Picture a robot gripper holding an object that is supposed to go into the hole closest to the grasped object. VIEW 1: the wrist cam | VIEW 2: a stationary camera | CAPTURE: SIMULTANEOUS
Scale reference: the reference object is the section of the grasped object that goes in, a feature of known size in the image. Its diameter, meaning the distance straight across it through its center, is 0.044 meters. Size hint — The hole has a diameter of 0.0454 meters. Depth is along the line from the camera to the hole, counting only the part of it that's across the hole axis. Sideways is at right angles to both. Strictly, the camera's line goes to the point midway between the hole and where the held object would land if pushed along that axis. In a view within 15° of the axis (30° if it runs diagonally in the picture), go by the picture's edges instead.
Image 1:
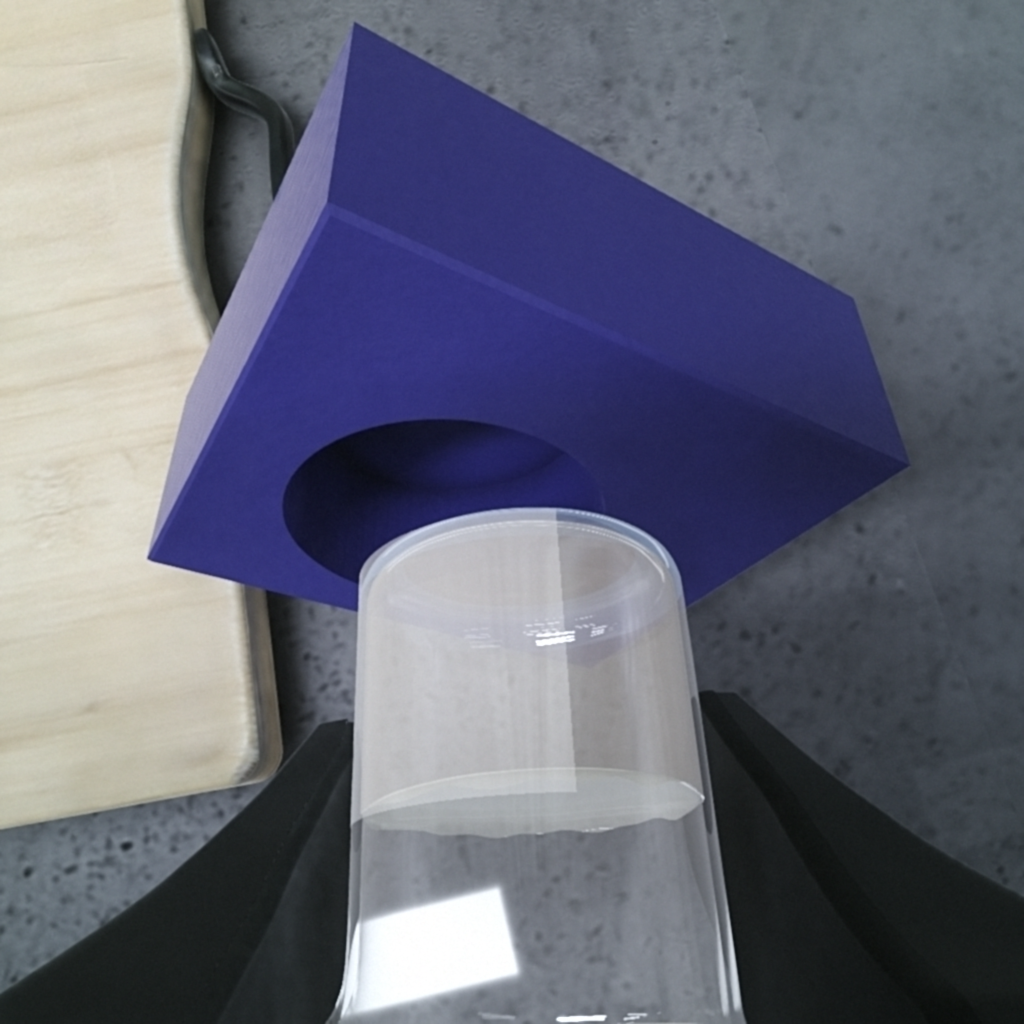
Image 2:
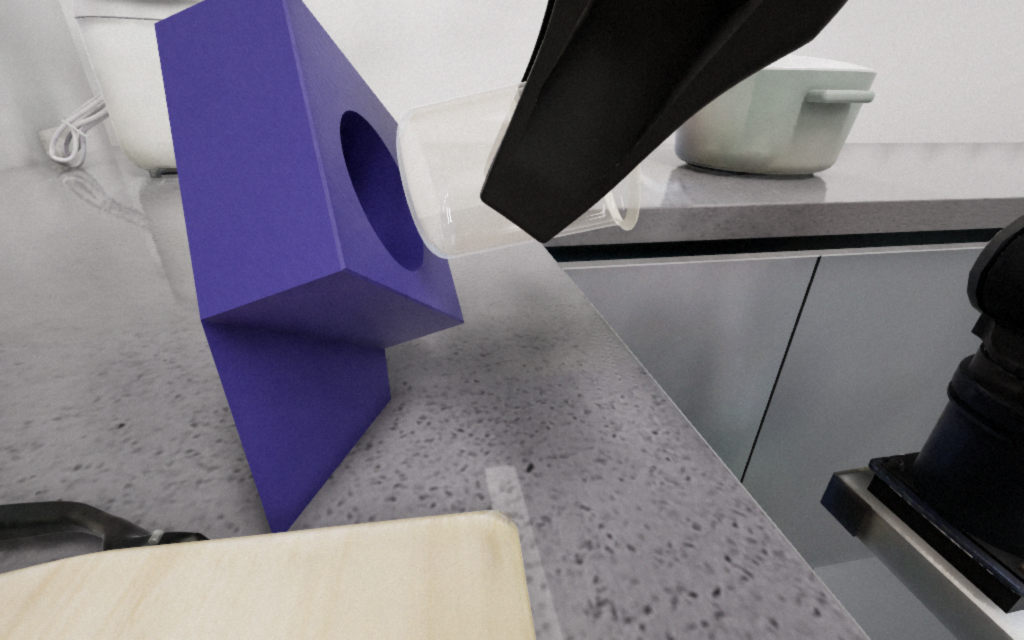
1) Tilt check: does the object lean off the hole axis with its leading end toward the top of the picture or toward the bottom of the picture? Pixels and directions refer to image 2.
up

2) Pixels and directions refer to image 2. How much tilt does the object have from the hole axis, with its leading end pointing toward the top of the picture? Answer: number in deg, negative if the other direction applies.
7

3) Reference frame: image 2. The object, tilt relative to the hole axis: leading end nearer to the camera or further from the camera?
nearer

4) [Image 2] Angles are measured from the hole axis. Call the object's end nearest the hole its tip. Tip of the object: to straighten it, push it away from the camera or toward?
Away

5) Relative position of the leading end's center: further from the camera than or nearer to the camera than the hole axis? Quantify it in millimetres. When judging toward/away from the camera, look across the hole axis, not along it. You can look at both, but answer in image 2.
10.4 mm further
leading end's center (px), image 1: (519, 564)
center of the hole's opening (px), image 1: (445, 522)
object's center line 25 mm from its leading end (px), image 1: (529, 743)
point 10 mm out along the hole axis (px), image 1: (444, 583)
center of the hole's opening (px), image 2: (387, 194)
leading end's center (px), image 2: (417, 190)
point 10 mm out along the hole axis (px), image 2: (420, 182)
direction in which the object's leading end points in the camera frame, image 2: [-0.98, 0.19, 0.07]
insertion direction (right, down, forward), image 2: [-0.94, 0.30, 0.14]
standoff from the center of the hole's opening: 5.9 mm
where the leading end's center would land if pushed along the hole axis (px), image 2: (399, 196)
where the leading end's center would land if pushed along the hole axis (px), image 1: (518, 529)

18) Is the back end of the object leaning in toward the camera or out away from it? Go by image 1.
away
